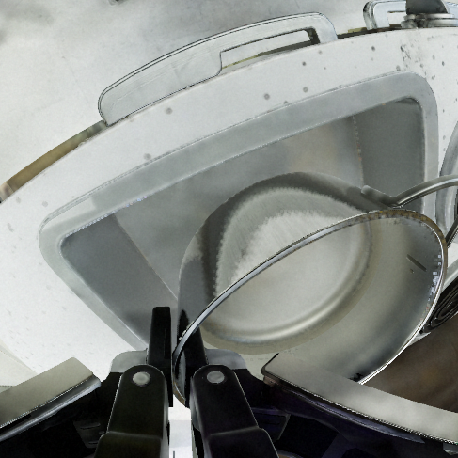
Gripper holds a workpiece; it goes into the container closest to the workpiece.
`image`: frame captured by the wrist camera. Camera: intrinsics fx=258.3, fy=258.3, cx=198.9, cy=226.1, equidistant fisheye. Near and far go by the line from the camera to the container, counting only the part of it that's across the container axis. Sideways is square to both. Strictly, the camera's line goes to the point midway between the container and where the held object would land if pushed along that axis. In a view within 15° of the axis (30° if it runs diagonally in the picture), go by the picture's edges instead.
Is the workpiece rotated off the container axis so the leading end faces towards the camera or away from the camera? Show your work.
If it were straight, the workpiece would be seen about 47° from end-on
It's seen about 44° from end-on
Its tail end leans 47 - 44 = 3° towards the camera, so its leading end points away from the camera
So: away
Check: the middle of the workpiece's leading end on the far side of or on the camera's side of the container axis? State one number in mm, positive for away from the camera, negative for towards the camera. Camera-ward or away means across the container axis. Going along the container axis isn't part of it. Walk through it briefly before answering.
Leading end at x=282, y=269, container at x=280, y=274
Gap along the axis ≈ 6.6 mm
Pushed straight in, it lands at x=279, y=262
Its miss has a component of 11.6 px towards the camera
Scale that way ≈ 1.14 px/mm
Offset = 11.6 / 1.14 = 10.2 mm
So: -10.2
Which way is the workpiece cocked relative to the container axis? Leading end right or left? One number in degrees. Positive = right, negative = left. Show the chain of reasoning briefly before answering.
Leading end at x=282, y=269
50 mm back along its center line: x=320, y=337
If it were straight, that would be at x=312, y=343
The difference has a component of 9.3 px right
At about 2.28 px/mm, that's 9.3 / 2.28 = 4.1 mm
Its tail end leans asin(4.1 / 50) = 5° that way, so its leading end points left
So: -5
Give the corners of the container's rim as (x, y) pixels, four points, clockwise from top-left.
x=50, y=244, x=420, y=93, x=409, y=281, x=176, y=369
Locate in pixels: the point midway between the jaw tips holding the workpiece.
x=176, y=323
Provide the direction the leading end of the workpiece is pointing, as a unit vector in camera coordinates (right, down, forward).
[-0.10, -0.46, 0.88]
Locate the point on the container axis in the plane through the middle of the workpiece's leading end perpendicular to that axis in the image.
x=283, y=281
